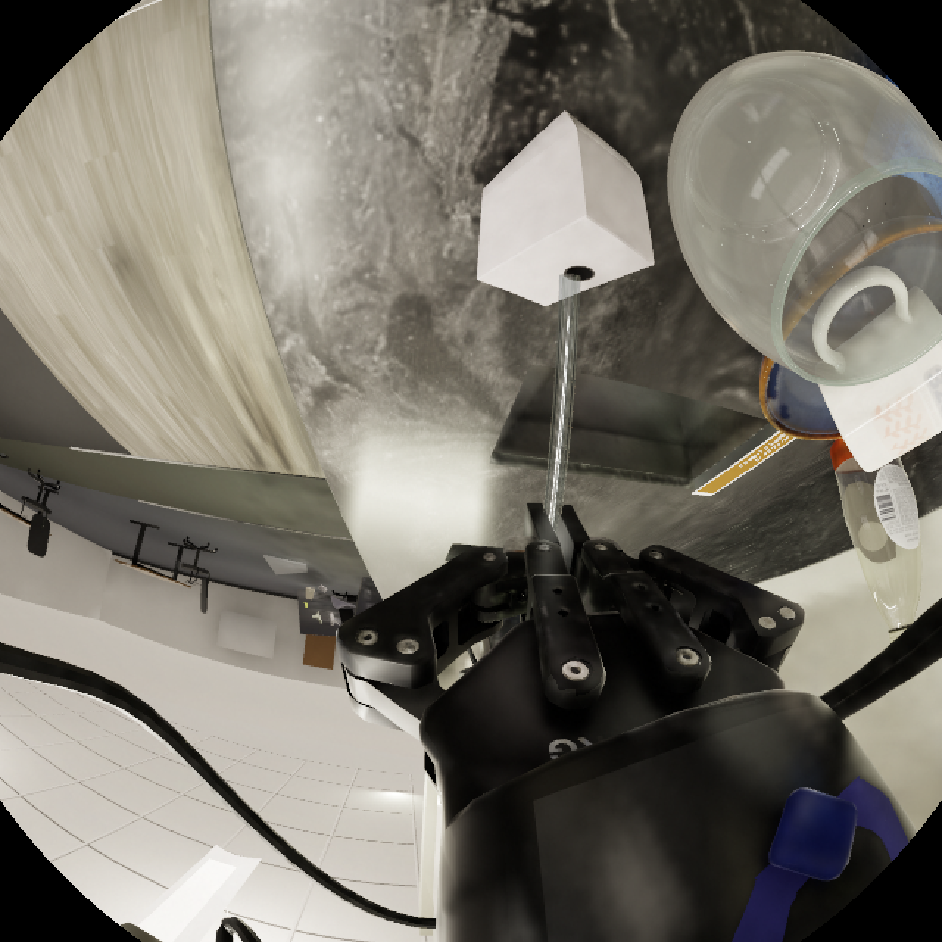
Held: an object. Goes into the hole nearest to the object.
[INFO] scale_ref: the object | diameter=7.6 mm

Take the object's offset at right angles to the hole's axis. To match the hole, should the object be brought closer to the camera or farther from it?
Farther
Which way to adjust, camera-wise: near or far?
Far.
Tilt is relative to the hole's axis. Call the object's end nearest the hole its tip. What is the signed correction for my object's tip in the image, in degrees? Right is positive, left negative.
-4°
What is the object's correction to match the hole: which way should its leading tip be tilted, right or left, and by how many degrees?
Left, 4 degrees
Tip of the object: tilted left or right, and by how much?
Right by 4°
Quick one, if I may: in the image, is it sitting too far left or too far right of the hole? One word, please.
left
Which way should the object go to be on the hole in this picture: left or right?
right
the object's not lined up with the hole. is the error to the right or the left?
to the left
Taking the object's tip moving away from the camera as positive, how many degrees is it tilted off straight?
-23°
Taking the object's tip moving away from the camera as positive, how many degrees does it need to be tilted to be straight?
23°
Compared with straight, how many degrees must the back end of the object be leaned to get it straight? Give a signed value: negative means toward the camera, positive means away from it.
-23°
